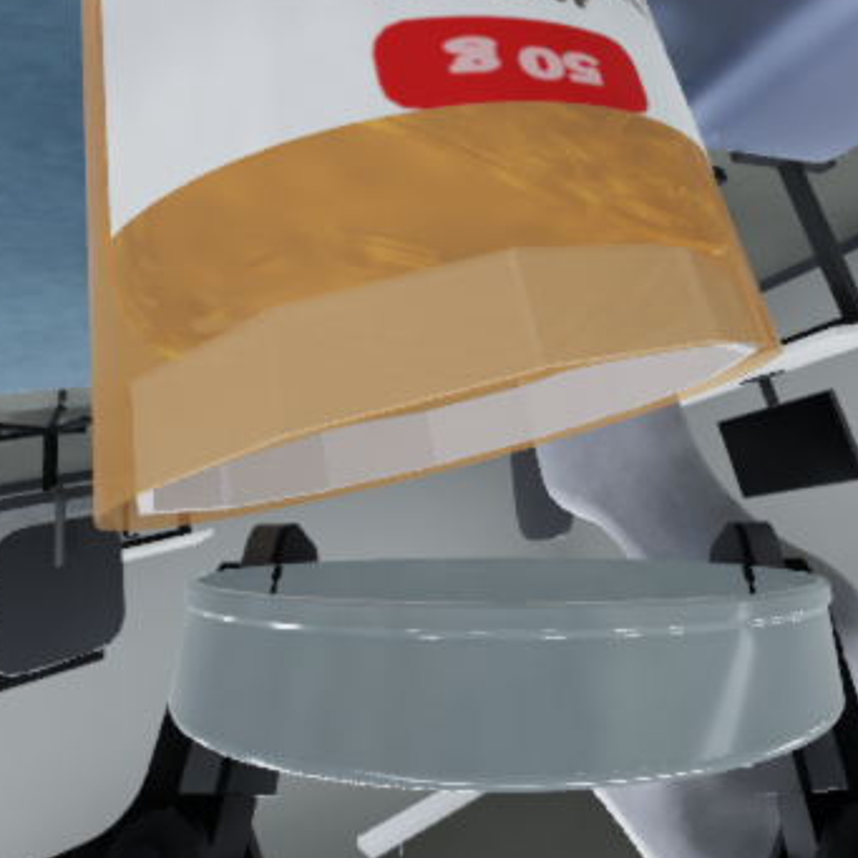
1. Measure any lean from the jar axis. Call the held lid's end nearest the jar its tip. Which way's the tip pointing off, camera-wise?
Away from the camera.
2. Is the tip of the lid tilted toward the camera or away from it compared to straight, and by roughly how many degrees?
Away from the camera, 2°
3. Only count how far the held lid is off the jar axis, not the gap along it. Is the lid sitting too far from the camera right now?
Yes
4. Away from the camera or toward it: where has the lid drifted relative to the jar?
Away from it
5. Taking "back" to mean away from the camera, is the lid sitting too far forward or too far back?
too far back
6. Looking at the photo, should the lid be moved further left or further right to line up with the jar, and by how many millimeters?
Further left, 2 mm
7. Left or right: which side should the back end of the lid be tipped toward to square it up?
Right
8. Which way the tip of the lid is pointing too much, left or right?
It points too much to the right.
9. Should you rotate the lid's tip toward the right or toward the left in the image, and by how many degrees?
Toward the left, 14°
